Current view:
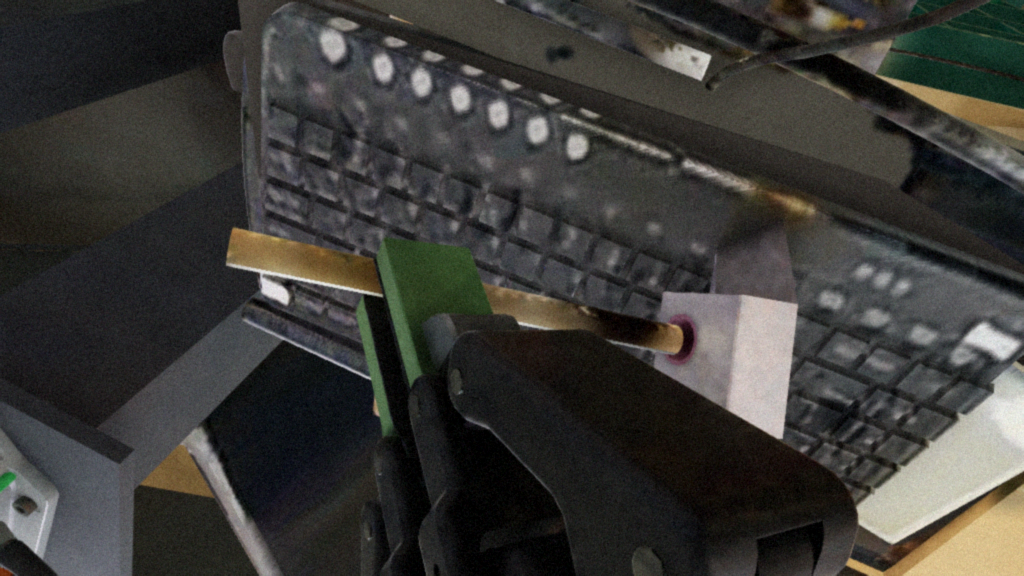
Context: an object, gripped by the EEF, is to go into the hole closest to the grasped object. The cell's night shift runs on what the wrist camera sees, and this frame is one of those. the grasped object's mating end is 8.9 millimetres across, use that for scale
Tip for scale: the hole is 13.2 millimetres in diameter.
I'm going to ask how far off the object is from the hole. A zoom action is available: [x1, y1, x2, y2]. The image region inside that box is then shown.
[600, 260, 770, 430]
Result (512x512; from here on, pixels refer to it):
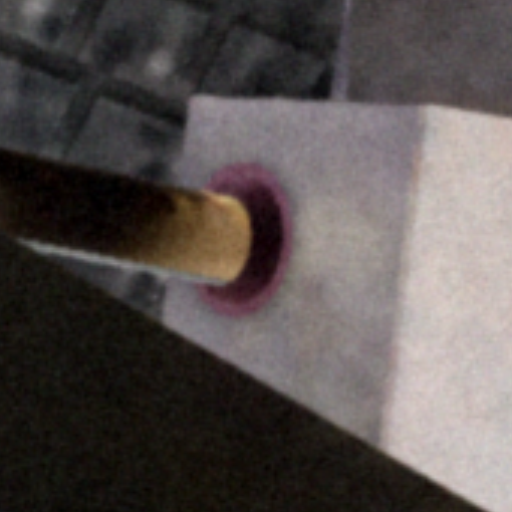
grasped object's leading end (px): (224, 241)
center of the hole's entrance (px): (237, 239)
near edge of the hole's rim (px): (283, 245)
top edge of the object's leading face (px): (231, 197)
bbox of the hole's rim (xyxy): [195, 174, 283, 304]
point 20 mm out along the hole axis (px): (76, 218)
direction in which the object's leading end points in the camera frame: [0.91, 0.20, 0.36]
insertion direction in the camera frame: [0.90, 0.14, 0.41]
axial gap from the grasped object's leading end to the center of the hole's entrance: 4 mm
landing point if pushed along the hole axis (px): (256, 245)
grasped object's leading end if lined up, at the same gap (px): (206, 235)

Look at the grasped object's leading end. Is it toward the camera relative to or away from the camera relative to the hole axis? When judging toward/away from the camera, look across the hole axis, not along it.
toward

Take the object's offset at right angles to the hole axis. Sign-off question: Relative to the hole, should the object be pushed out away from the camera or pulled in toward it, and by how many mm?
Out away from the camera, 3 mm

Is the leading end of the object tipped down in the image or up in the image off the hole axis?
down

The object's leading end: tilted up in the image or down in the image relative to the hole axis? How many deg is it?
4° down

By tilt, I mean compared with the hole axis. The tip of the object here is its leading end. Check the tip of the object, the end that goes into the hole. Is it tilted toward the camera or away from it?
Toward the camera
